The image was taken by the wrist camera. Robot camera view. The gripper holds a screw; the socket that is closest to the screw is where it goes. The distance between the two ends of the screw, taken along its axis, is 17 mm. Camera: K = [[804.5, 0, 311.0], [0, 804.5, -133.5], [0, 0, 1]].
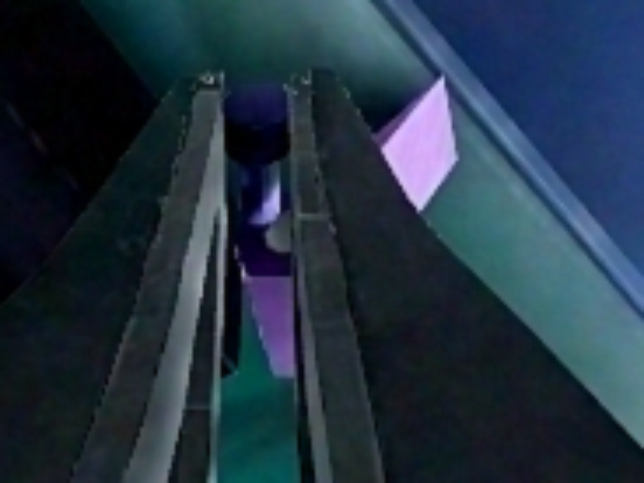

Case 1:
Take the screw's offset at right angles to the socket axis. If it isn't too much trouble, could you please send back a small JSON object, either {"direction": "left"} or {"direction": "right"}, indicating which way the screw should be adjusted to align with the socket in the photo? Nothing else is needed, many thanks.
{"direction": "right"}
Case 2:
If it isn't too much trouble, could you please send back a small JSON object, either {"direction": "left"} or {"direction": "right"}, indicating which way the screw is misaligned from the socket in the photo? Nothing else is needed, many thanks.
{"direction": "left"}
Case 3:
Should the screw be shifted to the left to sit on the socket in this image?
No
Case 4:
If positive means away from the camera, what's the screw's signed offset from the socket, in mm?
+2.3 mm
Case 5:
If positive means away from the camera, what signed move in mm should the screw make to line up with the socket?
-2.3 mm
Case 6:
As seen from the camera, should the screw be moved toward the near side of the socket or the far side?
near
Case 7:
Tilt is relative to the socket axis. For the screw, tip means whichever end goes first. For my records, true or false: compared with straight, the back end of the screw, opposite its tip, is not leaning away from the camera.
True
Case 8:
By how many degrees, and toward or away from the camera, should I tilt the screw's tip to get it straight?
6 degrees, toward the camera.
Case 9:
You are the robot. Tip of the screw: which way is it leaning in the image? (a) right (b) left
b
